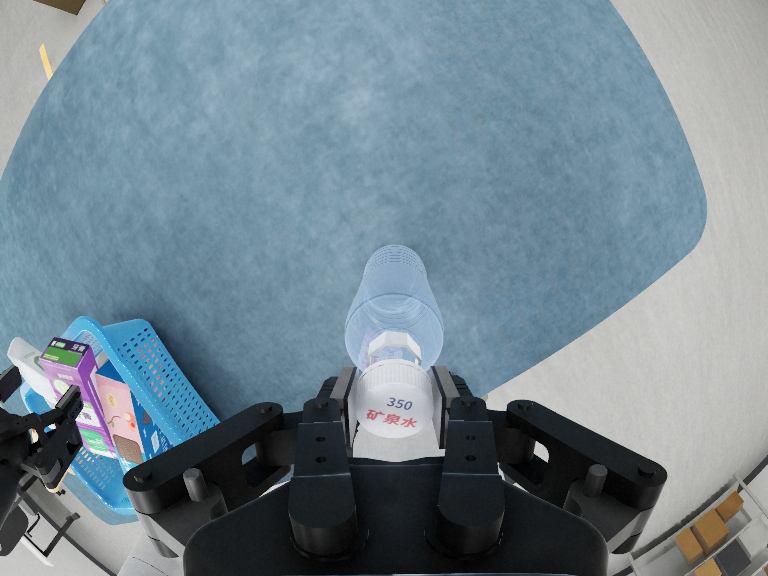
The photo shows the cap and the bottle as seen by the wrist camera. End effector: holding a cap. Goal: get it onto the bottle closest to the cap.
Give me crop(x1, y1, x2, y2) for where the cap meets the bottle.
crop(340, 320, 460, 440)
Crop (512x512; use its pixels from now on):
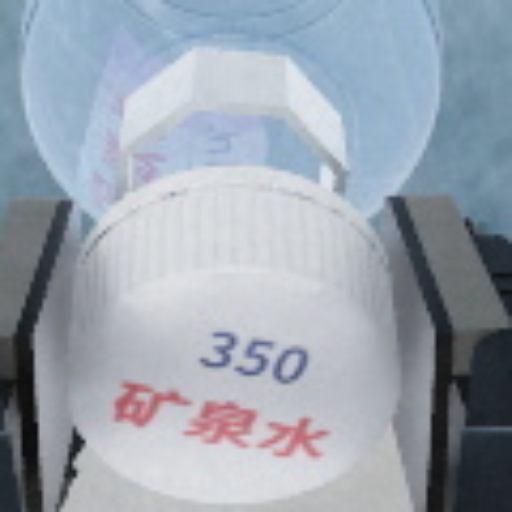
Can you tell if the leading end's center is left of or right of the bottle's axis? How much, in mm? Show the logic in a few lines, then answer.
Leading end at (231, 288), bottle at (229, 202)
Gap along the axis ≈ 13.8 mm
Pushed straight on, it lands at (232, 220)
Its miss has a component of 4.1 px right
Scale that way ≈ 8.89 px/mm
Offset = 4.1 / 8.89 = 0.5 mm
Final answer: 0.5 mm right
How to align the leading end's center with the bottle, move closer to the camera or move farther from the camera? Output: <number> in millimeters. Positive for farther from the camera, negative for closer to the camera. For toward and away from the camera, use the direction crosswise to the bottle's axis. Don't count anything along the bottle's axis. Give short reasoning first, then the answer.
Leading end at (231, 288), bottle at (229, 202)
Gap along the axis ≈ 13.8 mm
Pushed straight on, it lands at (232, 220)
Its miss has a component of 17.4 px farther from the camera
Scale that way ≈ 7.53 px/mm
Offset = 17.4 / 7.53 = 2.3 mm
Final answer: -2.3
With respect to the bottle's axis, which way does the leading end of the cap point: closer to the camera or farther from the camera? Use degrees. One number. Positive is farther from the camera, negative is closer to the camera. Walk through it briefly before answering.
Leading end at (231, 288)
10 mm back along its center line: (233, 354)
If it were straight, that would be at (231, 344)
The difference has a component of 9.8 px farther from the camera
At about 7.96 px/mm, that's 9.8 / 7.96 = 1.2 mm
Its back end leans asin(1.2 / 10) = 7° that way, so its leading end points closer to the camera
Final answer: -7
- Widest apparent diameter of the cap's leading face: 314 px
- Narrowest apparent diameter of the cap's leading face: 232 px
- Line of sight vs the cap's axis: 41°
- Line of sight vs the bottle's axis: 31°
